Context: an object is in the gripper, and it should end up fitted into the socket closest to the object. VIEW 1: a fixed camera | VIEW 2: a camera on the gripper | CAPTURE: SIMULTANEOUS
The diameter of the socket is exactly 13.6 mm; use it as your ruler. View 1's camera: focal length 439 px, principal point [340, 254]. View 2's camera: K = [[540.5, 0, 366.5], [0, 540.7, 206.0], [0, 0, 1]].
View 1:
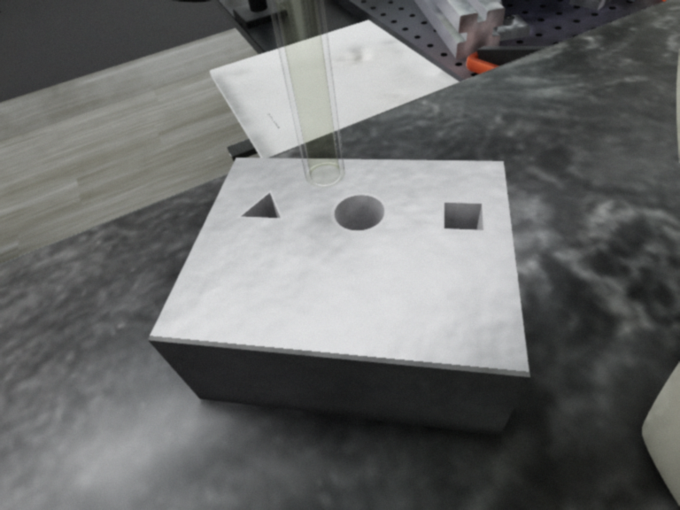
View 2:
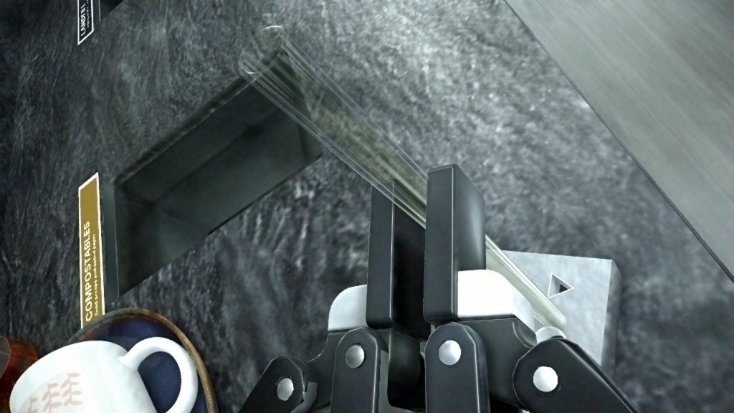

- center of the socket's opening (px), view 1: [359, 212]
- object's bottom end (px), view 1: [325, 175]
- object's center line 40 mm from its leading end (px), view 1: [298, 14]
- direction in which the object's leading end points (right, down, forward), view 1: [0.11, 0.64, 0.76]
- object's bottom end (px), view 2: [554, 321]
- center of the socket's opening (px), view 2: [549, 342]
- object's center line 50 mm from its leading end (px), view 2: [524, 292]
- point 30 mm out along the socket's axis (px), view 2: [532, 329]
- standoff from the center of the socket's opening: 9.7 mm
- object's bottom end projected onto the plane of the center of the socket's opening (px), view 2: [559, 325]
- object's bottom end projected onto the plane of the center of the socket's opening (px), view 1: [329, 202]

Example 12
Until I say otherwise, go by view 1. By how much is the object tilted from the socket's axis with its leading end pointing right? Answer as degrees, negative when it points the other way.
0

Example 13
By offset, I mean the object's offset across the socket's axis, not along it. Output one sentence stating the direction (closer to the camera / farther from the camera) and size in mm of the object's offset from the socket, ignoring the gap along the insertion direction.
The object is 5.5 mm farther from the camera.

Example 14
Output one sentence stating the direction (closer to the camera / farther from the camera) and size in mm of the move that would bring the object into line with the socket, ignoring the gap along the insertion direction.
Move it 5.5 mm closer to the camera.

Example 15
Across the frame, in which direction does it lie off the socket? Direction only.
left
